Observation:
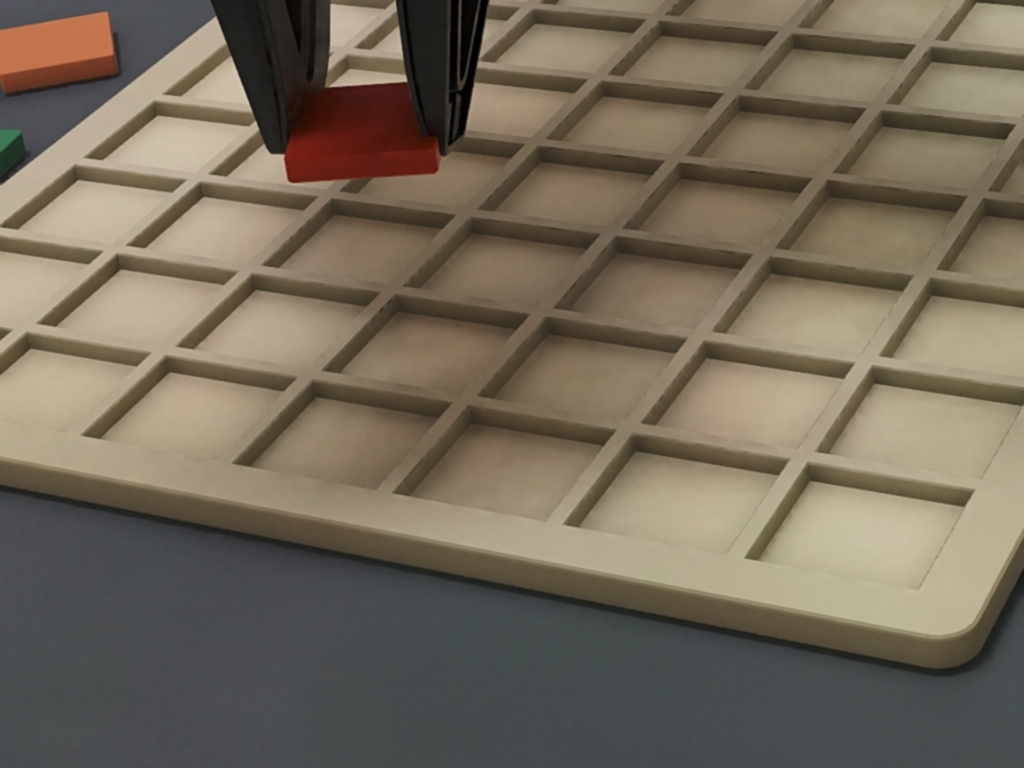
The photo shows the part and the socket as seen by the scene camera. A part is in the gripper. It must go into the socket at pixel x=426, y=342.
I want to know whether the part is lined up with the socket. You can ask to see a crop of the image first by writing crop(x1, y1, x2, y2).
crop(150, 0, 670, 520)
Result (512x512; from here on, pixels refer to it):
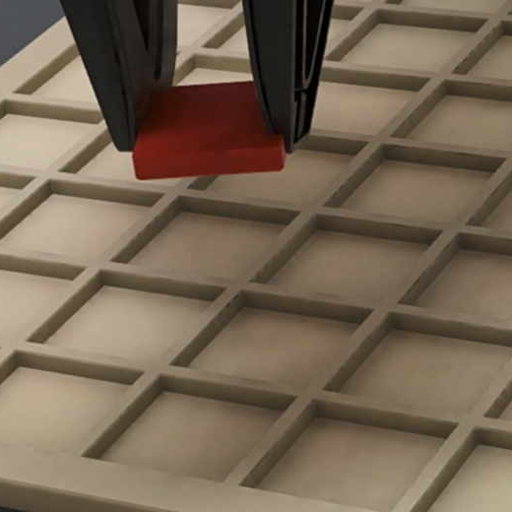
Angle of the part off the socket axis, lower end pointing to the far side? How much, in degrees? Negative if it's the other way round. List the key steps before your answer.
If it were straight, the part would be seen about 64° from end-on
It's seen about 63° from end-on
Its top leans 64 - 63 = 1° to the near side, so its lower end points to the far side
So: 1
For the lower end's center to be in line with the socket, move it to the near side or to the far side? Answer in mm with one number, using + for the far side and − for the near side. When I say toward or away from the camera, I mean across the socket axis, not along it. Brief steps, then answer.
Lower end at [217, 141], socket at [272, 337]
Gap along the axis ≈ 33.7 mm
Pushed straight in, it lands at [244, 310]
Its miss has a component of 30.0 px to the far side
Scale that way ≈ 2.83 px/mm
Offset = 30.0 / 2.83 = 10.6 mm
So: -10.6
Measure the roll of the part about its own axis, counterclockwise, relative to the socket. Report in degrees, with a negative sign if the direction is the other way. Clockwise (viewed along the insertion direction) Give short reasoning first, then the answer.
Across its lower end, its midline runs from [145, 146] to [290, 136]
Matched to the socket, that would run from [154, 132] to [283, 149]
So it's rolled about 22° counterclockwise
So: 22
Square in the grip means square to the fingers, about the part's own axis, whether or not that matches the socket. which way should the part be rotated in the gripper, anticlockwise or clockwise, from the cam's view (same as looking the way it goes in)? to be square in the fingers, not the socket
clockwise
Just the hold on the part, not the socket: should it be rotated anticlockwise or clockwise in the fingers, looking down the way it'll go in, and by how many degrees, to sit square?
Clockwise, 7°
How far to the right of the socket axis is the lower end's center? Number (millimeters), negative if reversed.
-4.3
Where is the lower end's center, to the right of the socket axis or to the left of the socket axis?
left
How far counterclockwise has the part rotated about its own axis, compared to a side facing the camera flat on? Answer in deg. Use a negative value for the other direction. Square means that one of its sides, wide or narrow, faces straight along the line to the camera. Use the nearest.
-11
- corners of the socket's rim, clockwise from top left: [241, 290], [373, 309], [305, 387], [169, 364]
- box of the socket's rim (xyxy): [169, 290, 373, 387]
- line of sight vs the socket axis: 60°
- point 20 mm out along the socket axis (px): [257, 236]
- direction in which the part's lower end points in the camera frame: [0.11, 0.83, 0.54]
